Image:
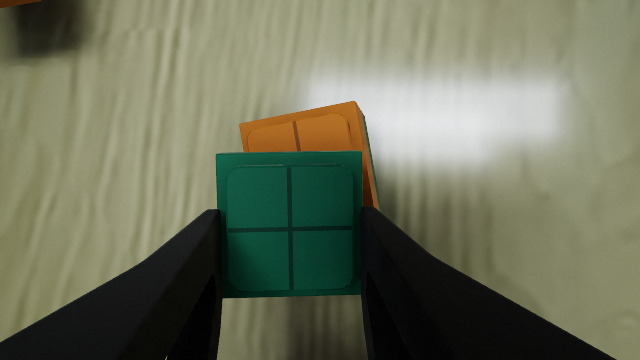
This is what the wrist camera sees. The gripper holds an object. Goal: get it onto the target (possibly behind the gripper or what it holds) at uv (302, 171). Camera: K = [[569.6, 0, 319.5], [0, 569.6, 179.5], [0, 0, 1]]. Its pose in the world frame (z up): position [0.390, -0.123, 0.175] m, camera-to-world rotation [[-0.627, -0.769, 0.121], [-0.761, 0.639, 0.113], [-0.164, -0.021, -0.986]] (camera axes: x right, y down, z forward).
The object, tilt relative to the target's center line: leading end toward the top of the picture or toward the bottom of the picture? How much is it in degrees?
6° up

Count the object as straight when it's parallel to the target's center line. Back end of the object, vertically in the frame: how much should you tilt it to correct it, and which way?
6°, up

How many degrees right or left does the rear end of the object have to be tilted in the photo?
12° left.

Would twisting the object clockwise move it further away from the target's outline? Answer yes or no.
Yes

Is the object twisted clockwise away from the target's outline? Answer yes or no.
Yes

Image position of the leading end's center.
[291, 219]

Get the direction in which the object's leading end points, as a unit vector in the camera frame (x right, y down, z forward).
[-0.04, -0.07, 1.00]

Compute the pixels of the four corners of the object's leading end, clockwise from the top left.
[221, 152], [357, 150], [359, 284], [225, 287]

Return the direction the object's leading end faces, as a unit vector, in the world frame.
[0.20, 0.10, -0.97]

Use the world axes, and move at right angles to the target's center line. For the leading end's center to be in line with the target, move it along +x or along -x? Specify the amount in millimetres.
8.6 mm +x

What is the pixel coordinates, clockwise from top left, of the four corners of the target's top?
[243, 129], [345, 108], [364, 215], [260, 232]

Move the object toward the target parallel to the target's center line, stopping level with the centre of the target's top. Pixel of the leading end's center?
[300, 217]

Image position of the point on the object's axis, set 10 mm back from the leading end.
[290, 225]

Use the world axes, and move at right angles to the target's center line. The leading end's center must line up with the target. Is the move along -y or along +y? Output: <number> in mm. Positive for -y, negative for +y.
+7.8

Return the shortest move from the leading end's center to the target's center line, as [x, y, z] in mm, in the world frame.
[8.6, -7.8, 0.0]

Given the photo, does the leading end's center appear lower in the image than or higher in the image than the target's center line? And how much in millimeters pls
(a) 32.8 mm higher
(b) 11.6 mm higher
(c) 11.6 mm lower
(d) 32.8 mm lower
c

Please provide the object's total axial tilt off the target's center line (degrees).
13
